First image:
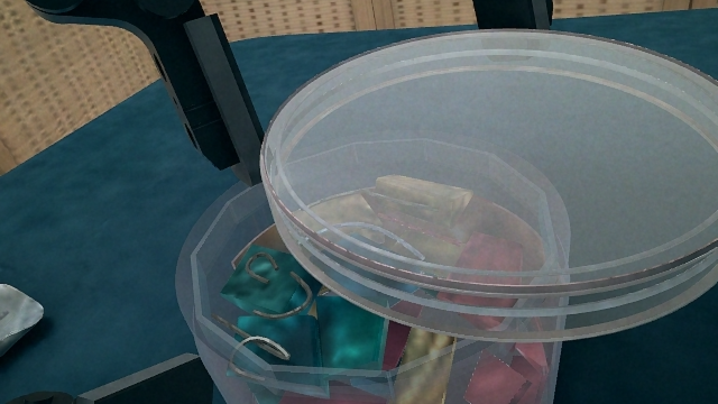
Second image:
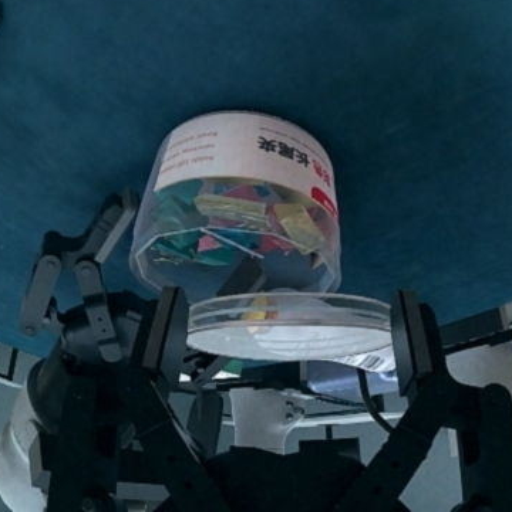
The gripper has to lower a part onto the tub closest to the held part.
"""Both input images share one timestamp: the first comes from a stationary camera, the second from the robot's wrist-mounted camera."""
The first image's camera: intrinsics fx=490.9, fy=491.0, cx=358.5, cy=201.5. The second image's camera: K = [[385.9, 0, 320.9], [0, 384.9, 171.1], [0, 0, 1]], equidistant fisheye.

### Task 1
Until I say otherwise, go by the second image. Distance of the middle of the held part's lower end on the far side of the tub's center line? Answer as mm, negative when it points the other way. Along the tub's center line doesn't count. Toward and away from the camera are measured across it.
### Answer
15

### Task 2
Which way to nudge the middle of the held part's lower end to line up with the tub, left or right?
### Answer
left

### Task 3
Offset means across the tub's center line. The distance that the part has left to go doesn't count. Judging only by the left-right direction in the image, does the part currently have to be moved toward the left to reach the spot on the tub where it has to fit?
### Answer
Yes

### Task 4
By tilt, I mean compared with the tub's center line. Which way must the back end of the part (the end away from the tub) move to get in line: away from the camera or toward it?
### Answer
Toward it

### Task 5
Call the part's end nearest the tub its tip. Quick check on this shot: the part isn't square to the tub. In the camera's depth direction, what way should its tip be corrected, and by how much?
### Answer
Away from the camera, 5°

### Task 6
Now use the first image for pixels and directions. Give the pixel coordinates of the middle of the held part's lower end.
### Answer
(485,160)

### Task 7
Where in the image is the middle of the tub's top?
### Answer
(365,223)

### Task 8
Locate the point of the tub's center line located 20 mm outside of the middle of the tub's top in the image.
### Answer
(352,155)

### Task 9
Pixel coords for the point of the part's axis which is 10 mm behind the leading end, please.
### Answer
(487,122)

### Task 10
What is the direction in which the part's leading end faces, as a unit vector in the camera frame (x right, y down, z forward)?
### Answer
[0.12, 0.78, 0.62]

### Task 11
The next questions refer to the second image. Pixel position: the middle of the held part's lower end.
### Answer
(290,322)

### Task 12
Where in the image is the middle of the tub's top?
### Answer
(234,279)

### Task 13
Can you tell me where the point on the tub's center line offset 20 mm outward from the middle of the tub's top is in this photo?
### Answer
(231,320)

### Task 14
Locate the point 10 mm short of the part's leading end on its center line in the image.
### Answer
(290,342)

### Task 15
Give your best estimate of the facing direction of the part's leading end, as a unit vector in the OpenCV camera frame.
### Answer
[-0.04, -0.81, 0.58]

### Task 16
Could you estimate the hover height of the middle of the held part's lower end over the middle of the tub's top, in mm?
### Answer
15

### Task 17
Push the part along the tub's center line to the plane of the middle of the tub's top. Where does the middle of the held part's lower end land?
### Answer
(290,293)

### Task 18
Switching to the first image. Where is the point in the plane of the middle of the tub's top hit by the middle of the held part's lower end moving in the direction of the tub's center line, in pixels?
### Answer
(486,212)

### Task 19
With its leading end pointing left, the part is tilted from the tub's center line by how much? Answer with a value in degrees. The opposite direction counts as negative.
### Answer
3

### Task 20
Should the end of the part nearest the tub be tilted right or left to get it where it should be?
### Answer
right
